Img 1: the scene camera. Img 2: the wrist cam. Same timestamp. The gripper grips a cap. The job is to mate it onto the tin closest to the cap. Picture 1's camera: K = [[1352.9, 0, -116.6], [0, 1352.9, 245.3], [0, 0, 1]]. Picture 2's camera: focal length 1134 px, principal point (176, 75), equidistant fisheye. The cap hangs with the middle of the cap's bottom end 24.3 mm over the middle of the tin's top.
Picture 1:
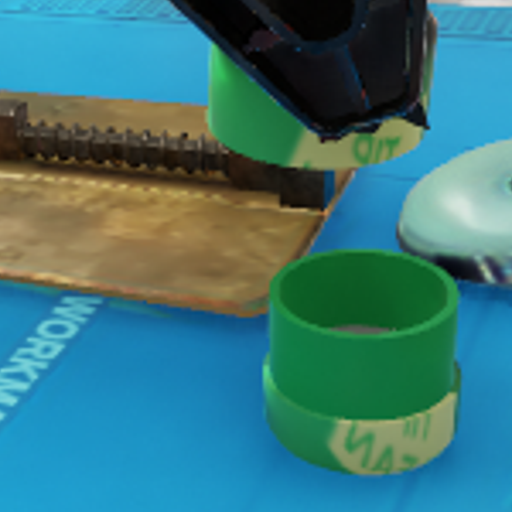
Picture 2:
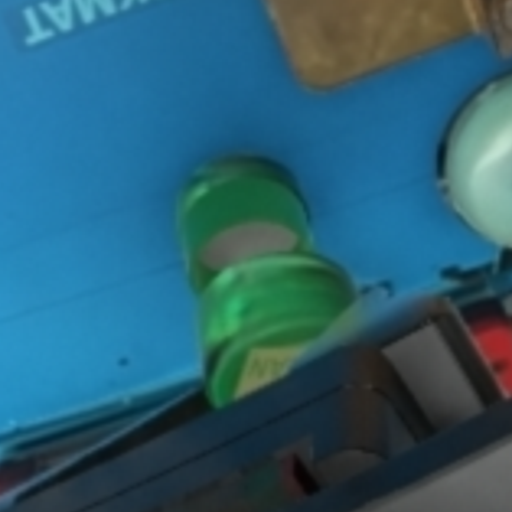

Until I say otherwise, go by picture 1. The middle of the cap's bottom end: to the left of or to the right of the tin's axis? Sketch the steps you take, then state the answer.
Leading end at (314, 121), tin at (361, 290)
Gap along the axis ≈ 24.3 mm
Pushed straight on, it lands at (314, 269)
Its miss has a component of 47.4 px left
Scale that way ≈ 7.11 px/mm
Offset = 47.4 / 7.11 = 6.7 mm
Final answer: left
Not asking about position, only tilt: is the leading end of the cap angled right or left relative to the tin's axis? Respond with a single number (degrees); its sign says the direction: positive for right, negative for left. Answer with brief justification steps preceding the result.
Leading end at (314, 121)
10 mm back along its center line: (319, 56)
If it were straight, that would be at (314, 55)
The difference has a component of 5.1 px right
At about 7.54 px/mm, that's 5.1 / 7.54 = 0.7 mm
Its back end leans asin(0.7 / 10) = 4° that way, so its leading end points left
Final answer: -4
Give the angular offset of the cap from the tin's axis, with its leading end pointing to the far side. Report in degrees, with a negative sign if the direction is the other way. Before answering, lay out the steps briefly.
If it were straight, the cap would be seen about 67° from end-on
It's seen about 65° from end-on
Its back end leans 67 - 65 = 2° to the near side, so its leading end points to the far side
Final answer: 2
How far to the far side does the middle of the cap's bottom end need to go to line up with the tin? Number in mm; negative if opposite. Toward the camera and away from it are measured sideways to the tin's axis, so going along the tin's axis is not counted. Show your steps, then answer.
Picture 1: leading end at (314, 121), tin at (361, 290)
Picture 2: leading end at (277, 313), tin at (252, 269)
Let g be the gap along the axis, d the offset away from picture 1's camera, and s the offset to the right in picture 1
s ≈ -6.7 mm
In picture 1 it looks 24.0 mm out along the axis: 0.86 g + 0.5 d + 0.01 s = 24.0
In picture 2 it looks 2.7 mm across the axis (right is positive): 0.91 d + 0.41 s = 2.7
Solving: g = 24.5 mm, d = 6.0 mm
Final answer: -6.0
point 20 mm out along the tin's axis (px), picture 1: (364, 166)
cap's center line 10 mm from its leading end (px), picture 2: (286, 353)
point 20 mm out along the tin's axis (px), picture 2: (266, 335)
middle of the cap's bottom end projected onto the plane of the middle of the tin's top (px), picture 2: (259, 233)
